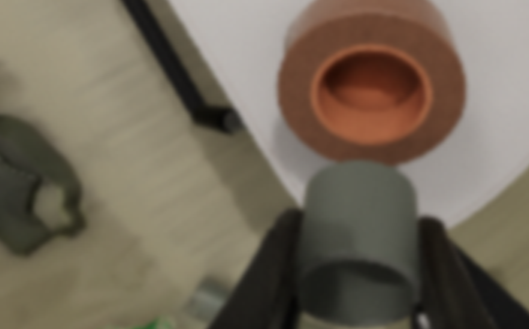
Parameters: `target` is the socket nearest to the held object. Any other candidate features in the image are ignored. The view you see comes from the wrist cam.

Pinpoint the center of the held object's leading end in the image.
(360, 198)
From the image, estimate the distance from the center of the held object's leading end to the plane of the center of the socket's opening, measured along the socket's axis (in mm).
26.1
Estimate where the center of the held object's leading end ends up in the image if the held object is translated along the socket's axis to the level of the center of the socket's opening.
(363, 127)
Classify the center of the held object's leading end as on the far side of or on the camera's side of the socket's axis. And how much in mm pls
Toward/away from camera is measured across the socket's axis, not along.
10.1 mm to the far side
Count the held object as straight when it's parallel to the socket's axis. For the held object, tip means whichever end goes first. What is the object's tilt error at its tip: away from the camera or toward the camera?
The tip is off by 5° toward the camera.
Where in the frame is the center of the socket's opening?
(370, 97)
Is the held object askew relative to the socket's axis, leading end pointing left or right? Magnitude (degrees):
0°
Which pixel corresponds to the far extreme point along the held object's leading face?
(360, 233)
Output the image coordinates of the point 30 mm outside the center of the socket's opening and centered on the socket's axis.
(369, 178)
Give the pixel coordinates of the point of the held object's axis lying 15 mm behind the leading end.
(357, 260)
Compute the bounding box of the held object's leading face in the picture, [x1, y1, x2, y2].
[304, 159, 417, 233]
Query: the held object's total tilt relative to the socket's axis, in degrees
5
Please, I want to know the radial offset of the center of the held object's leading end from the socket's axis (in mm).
10.3
